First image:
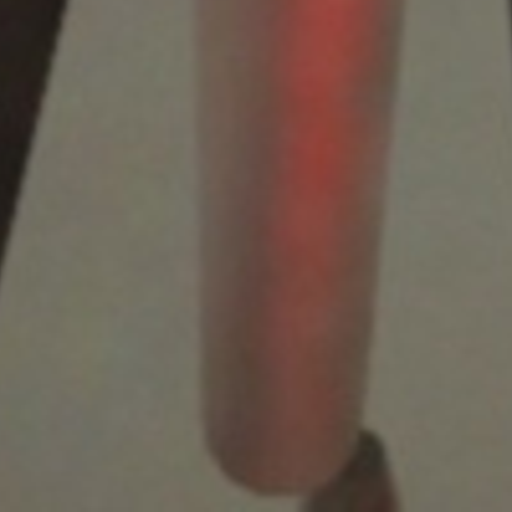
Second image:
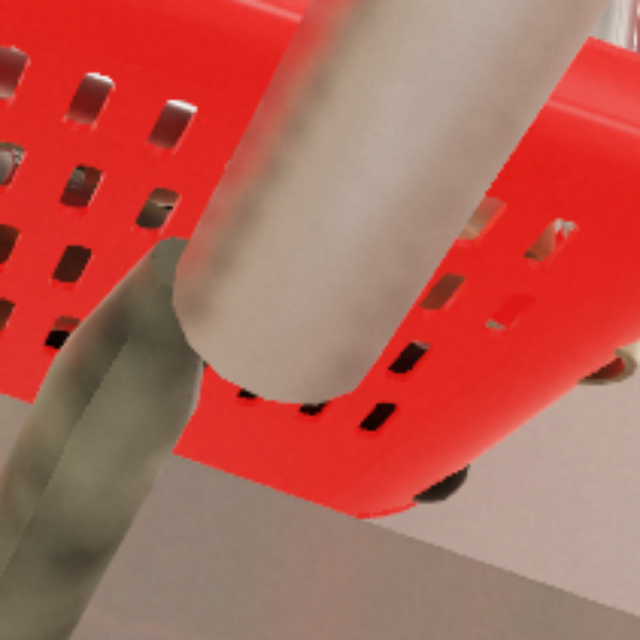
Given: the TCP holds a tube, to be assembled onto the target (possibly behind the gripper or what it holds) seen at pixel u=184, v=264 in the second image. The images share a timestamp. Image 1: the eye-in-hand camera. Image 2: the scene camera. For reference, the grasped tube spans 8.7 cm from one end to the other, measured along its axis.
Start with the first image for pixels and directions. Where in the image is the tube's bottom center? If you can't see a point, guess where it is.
(283, 414)
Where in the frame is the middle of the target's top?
(358, 453)
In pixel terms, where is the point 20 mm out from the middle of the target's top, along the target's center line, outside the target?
(373, 311)
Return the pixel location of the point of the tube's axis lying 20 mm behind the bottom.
(288, 270)
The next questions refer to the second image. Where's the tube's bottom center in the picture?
(277, 314)
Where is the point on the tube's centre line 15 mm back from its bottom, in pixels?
(376, 142)
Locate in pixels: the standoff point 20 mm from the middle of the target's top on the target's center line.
(304, 27)
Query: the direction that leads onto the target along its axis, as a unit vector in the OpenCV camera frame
[-0.44, 0.50, 0.75]
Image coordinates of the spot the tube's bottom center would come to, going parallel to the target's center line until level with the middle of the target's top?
(265, 334)
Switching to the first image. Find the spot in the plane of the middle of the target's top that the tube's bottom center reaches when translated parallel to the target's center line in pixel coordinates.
(282, 427)
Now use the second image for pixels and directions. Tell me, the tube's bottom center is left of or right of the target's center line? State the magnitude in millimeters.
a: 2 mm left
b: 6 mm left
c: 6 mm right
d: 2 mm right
c
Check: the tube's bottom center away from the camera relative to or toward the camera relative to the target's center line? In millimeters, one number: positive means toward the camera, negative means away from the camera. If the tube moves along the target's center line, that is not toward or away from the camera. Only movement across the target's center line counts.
+2
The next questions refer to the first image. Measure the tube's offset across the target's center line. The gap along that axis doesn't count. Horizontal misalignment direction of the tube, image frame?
left
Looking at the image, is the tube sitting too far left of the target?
Yes
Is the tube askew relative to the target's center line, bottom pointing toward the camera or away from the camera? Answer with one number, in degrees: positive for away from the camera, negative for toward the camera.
+1
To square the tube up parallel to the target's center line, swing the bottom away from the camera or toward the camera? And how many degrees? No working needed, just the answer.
1 degree toward
